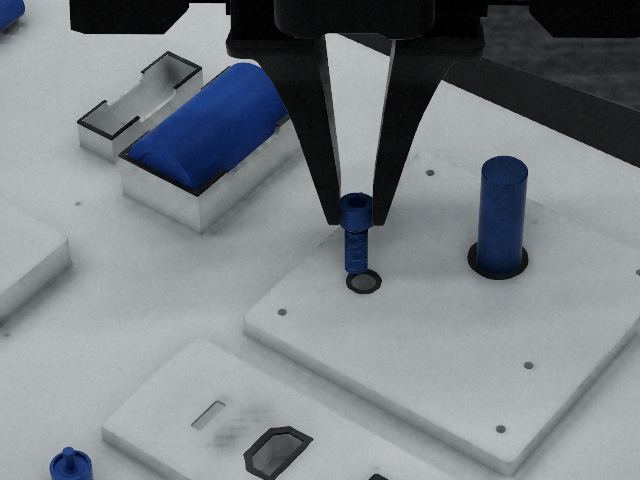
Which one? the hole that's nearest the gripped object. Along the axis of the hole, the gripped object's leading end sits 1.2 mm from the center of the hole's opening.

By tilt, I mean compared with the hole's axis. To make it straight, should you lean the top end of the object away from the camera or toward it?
toward

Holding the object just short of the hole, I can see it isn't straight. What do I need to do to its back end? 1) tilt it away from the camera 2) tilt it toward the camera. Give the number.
2

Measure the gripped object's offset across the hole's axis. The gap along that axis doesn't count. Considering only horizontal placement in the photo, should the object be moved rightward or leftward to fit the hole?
It should be moved rightward.

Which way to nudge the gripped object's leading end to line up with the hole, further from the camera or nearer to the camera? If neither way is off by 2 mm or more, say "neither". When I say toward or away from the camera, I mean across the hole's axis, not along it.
nearer

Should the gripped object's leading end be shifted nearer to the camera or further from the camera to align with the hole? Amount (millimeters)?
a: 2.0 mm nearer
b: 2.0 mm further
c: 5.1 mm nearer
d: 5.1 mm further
c

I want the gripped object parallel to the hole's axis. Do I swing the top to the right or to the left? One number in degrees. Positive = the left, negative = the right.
1
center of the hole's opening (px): (363, 281)
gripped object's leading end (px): (356, 268)
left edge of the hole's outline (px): (351, 281)
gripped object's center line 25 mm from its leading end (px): (356, 210)
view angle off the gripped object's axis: 54 degrees
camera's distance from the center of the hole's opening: 67.5 cm
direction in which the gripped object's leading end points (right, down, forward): [0.00, 0.81, 0.58]
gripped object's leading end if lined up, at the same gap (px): (363, 278)
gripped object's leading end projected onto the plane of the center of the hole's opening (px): (356, 271)
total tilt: 8 degrees
